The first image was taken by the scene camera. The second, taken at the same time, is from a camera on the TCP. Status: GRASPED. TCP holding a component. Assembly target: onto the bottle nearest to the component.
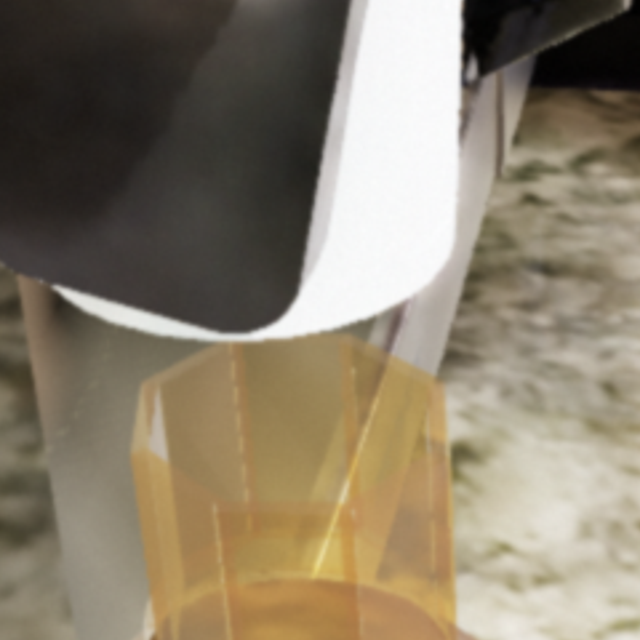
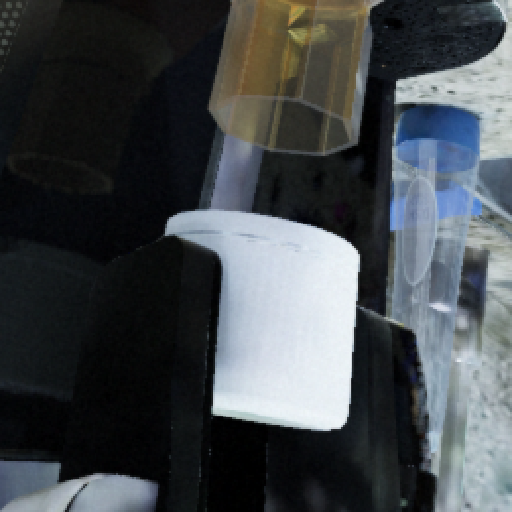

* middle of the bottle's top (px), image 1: (285, 417)
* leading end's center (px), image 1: (235, 232)
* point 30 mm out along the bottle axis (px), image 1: (256, 88)
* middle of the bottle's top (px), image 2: (283, 126)
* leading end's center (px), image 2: (262, 240)
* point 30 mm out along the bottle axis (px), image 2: (249, 311)
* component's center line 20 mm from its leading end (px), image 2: (238, 374)
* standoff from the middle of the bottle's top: 18.6 mm
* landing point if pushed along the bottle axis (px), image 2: (282, 132)
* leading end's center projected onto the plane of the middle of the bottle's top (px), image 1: (255, 427)
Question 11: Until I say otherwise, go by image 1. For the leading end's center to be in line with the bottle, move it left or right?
right
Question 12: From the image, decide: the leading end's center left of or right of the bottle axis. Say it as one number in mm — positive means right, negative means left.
-2.4
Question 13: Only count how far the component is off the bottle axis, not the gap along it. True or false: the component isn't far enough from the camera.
True
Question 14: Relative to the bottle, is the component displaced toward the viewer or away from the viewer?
Toward the viewer
